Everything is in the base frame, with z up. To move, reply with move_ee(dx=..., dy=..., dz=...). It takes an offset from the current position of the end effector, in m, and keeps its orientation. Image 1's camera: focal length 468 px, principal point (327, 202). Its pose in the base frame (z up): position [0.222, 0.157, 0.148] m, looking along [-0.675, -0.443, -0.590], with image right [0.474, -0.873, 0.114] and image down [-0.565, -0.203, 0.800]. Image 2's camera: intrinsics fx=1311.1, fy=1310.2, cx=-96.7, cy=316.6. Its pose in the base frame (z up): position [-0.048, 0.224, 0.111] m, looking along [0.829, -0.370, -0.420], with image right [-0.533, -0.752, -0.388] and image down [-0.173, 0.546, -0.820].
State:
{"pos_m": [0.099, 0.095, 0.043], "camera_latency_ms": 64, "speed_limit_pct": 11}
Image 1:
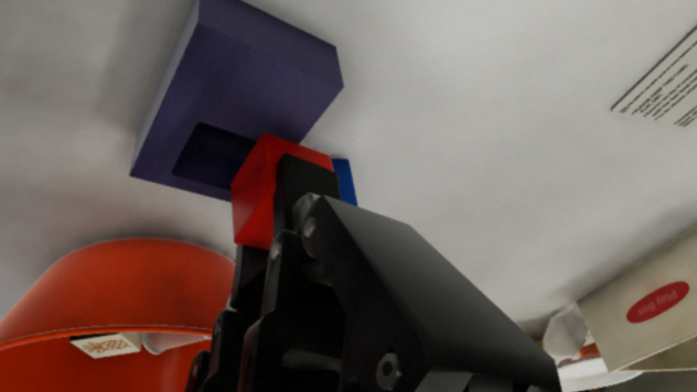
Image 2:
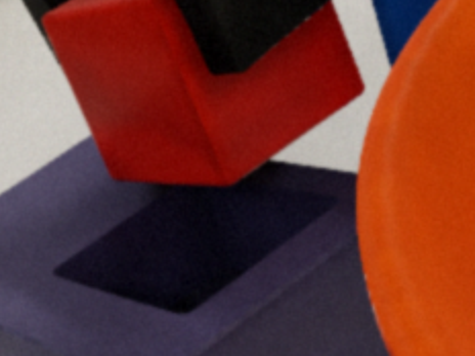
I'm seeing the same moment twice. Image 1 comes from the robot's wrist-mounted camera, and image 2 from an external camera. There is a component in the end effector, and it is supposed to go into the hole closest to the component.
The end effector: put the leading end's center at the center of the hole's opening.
move_ee(dx=-0.008, dy=0.020, dz=-0.004)

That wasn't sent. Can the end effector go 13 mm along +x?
move_ee(dx=0.013, dy=0.000, dz=0.000)

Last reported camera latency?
64 ms
